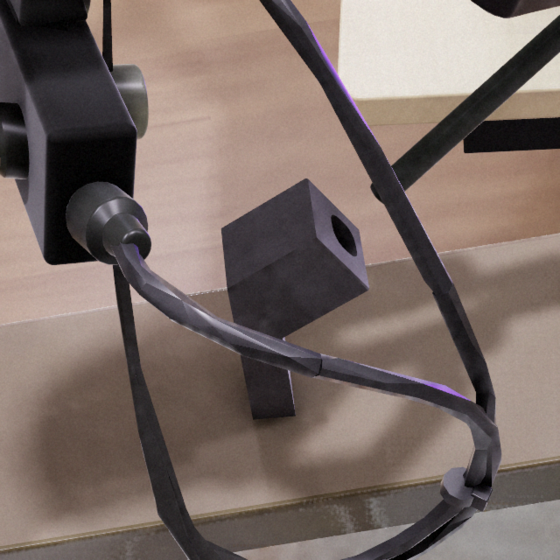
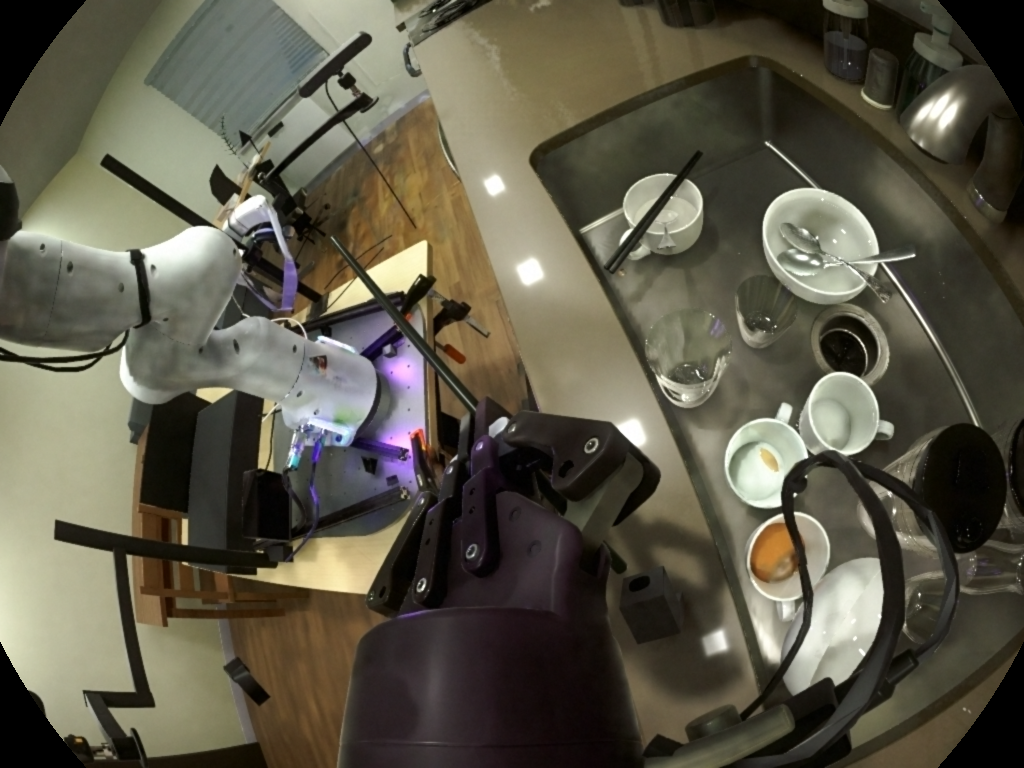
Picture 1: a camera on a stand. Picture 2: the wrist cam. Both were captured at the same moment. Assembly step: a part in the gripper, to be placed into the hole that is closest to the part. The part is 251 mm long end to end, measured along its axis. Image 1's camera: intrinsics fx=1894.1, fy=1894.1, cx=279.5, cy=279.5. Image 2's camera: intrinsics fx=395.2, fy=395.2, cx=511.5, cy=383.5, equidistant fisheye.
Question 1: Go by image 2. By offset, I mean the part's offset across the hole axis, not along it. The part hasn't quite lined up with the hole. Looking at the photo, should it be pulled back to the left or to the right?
It should be pulled back to the right.
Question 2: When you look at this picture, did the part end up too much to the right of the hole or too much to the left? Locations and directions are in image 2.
left
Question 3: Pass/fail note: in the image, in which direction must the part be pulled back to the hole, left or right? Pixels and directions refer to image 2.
Right
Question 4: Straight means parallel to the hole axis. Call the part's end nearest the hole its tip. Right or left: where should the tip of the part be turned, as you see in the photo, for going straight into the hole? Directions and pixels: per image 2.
left
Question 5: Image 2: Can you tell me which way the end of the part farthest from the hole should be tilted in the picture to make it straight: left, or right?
Right
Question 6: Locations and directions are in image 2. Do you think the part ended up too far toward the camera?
Yes
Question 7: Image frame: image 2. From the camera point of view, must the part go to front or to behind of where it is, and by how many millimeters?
To behind, 1 mm
